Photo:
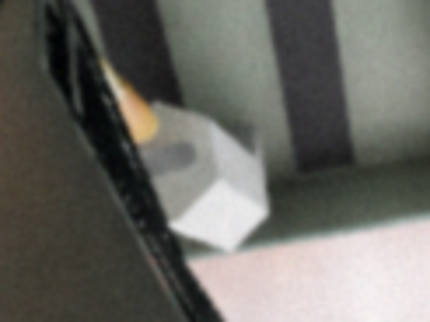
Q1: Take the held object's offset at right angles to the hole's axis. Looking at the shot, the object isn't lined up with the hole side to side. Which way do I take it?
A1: Right
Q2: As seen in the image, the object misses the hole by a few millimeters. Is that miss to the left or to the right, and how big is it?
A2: To the left, 5 mm
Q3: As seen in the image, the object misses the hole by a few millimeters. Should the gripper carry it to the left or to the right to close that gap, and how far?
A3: To the right, 5 mm
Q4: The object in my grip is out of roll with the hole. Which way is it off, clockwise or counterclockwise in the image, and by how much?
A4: Counterclockwise, by 7°.
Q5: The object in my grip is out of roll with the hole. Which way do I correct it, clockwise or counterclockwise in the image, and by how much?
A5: Clockwise, by 7°.
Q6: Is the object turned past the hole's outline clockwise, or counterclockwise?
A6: counterclockwise
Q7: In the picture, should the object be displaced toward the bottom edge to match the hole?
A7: Yes
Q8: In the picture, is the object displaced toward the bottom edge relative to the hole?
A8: No
